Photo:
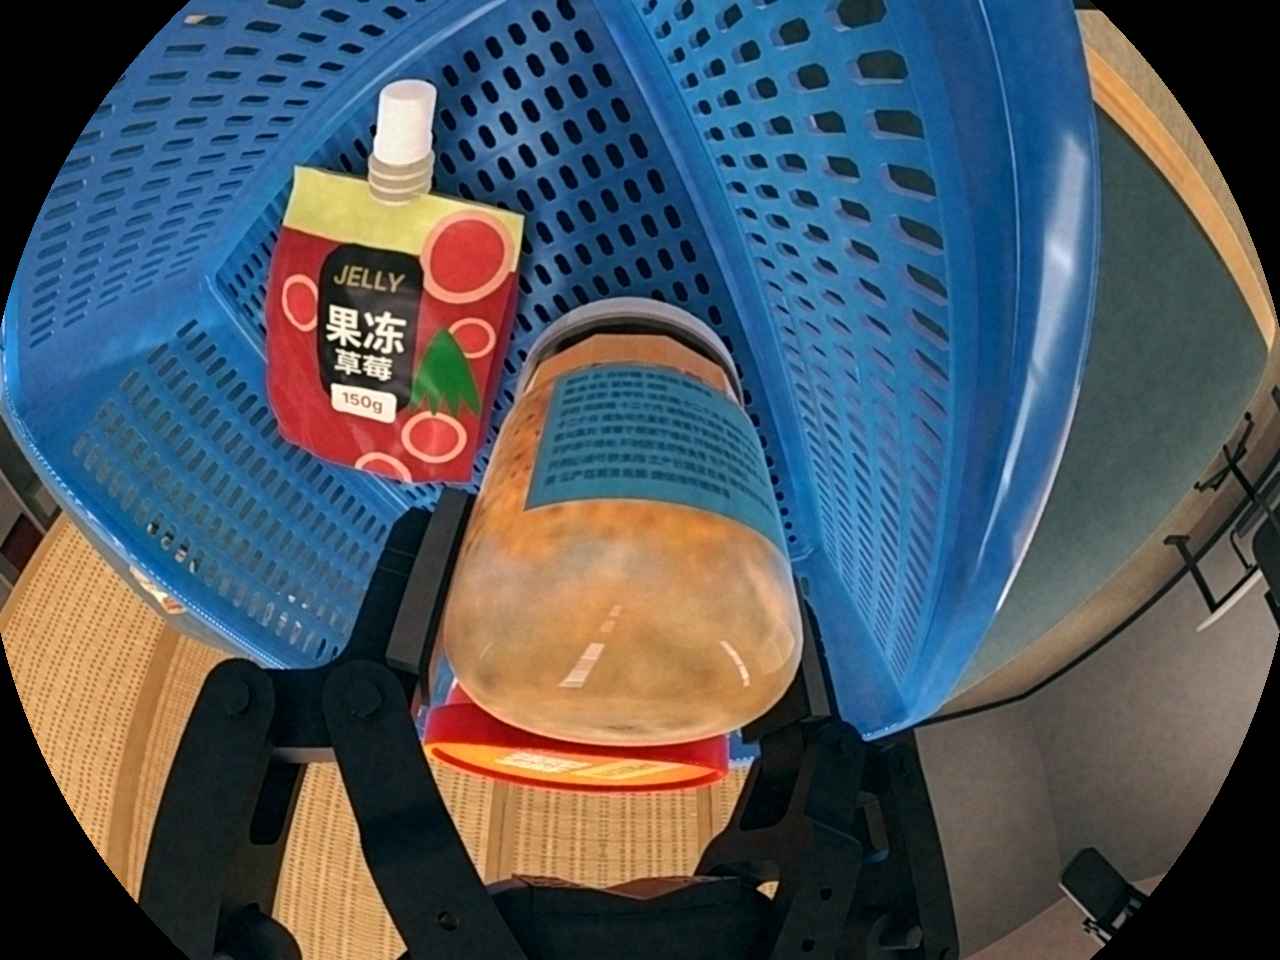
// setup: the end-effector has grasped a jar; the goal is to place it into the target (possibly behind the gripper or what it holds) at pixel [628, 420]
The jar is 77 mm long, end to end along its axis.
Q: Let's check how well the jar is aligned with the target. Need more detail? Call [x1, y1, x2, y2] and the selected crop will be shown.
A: [260, 100, 990, 830]
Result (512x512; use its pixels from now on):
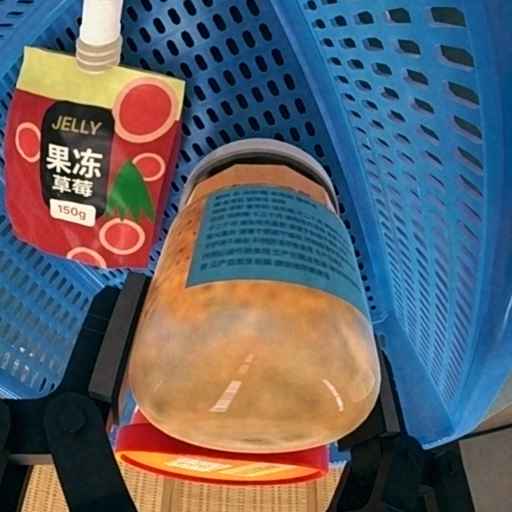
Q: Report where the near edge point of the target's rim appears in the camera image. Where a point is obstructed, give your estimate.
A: (261, 156)
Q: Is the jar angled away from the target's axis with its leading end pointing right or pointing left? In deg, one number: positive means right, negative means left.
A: 0
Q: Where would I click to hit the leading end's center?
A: (259, 233)
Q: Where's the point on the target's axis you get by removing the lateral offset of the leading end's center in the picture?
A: (257, 241)
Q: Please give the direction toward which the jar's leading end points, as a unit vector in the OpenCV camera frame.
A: [0.01, -0.72, 0.69]
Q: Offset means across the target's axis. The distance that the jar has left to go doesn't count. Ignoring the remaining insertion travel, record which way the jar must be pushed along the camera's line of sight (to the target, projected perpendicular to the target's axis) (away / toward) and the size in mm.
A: Away, 4.0 mm
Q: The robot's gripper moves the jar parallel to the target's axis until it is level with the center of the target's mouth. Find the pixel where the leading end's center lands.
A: (260, 217)
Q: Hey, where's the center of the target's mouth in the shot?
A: (258, 225)
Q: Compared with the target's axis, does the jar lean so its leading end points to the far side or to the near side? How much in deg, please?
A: near side, 1 deg
